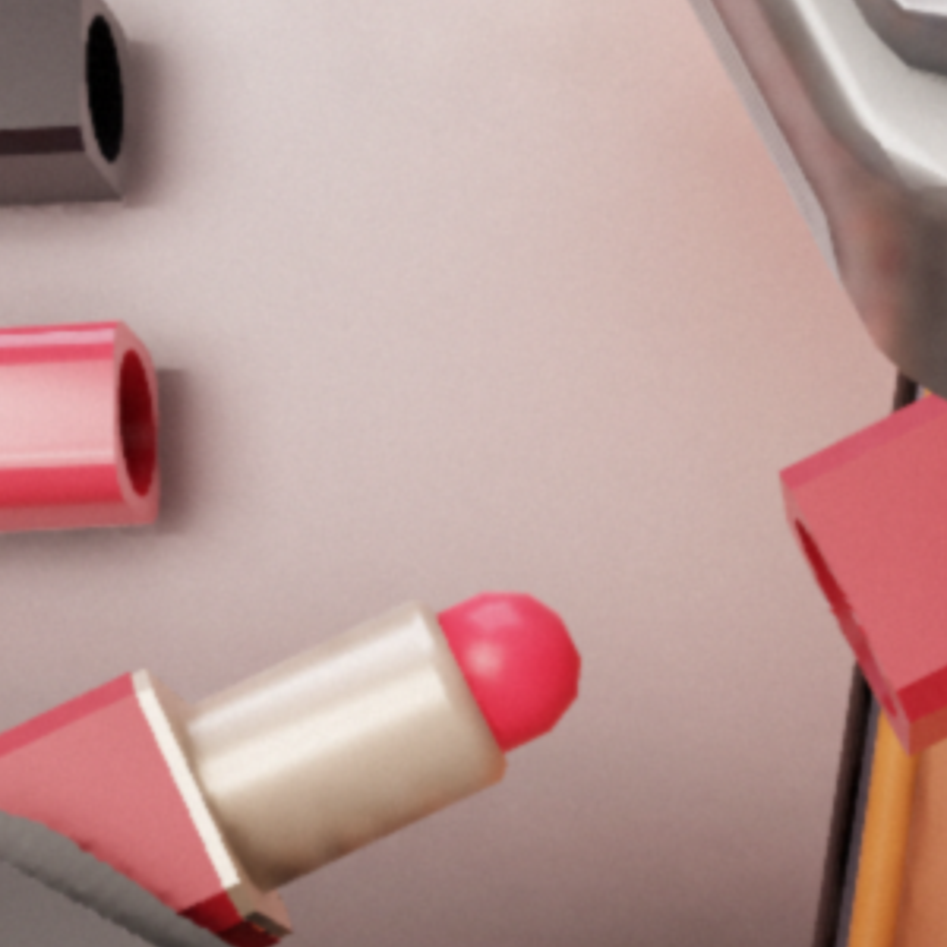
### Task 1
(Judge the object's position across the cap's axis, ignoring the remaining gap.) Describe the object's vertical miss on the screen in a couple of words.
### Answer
Too far up

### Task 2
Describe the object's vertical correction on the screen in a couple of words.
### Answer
Move it down
